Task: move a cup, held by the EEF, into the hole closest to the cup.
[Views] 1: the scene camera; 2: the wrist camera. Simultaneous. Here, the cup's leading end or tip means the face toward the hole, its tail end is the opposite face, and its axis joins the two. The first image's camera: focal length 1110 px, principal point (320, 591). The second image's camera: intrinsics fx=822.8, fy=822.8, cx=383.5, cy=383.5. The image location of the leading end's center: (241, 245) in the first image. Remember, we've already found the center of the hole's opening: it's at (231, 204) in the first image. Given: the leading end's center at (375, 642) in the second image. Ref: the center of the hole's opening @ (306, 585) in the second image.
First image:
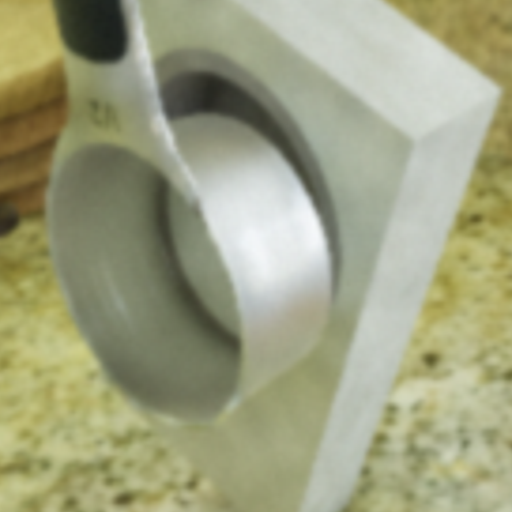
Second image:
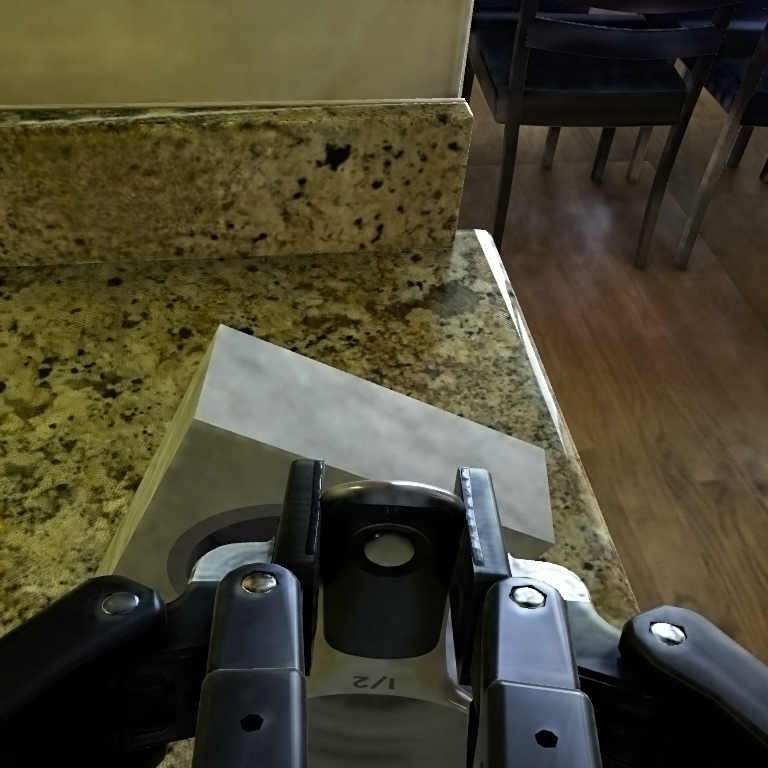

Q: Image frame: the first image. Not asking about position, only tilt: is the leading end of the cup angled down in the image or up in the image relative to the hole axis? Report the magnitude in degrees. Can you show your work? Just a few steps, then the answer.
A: Leading end at (241, 245)
30 mm back along its center line: (154, 285)
If it were straight, that would be at (155, 295)
The difference has a component of 9.5 px up in the image
At about 4.25 px/mm, that's 9.5 / 4.25 = 2.2 mm
Its tail end leans asin(2.2 / 30) = 4° that way, so its leading end points down in the image
So: down, 4°

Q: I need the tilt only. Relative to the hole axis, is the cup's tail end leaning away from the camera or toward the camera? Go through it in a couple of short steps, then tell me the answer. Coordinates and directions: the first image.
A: Leading end at (241, 245)
30 mm back along its center line: (154, 285)
If it were straight, that would be at (155, 295)
The difference has a component of 3.5 px toward the camera
At about 2.04 px/mm, that's 3.5 / 2.04 = 1.7 mm
Its tail end leans asin(1.7 / 30) = 3° that way, so its leading end points away from the camera
So: toward

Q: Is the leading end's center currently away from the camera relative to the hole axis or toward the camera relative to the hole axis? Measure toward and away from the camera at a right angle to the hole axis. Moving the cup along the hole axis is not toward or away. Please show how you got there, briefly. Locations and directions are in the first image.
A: The first image: leading end at (241, 245), hole at (231, 204)
The second image: leading end at (375, 642), hole at (306, 585)
Let g be the gap along the axis, d the offset away from the first image's camera, and s the offset downward in the first image
s ≈ 10.4 mm
In the first image it looks 2.6 mm out along the axis: 0.81 g + 0.58 d - 0.01 s = 2.6
In the second image it looks 21.1 mm across the axis (right is positive): -0.82 d + 0.57 s = 21.1
Solving: g = 16.6 mm, d = -18.5 mm
So: toward
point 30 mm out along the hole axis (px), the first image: (150, 249)
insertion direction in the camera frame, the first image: [0.68, -0.56, 0.47]
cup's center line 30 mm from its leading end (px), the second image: (371, 747)
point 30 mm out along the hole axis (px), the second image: (294, 684)
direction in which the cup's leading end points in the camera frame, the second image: [0.03, -0.65, 0.76]
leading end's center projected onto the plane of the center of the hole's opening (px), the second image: (378, 589)
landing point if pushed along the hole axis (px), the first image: (285, 219)
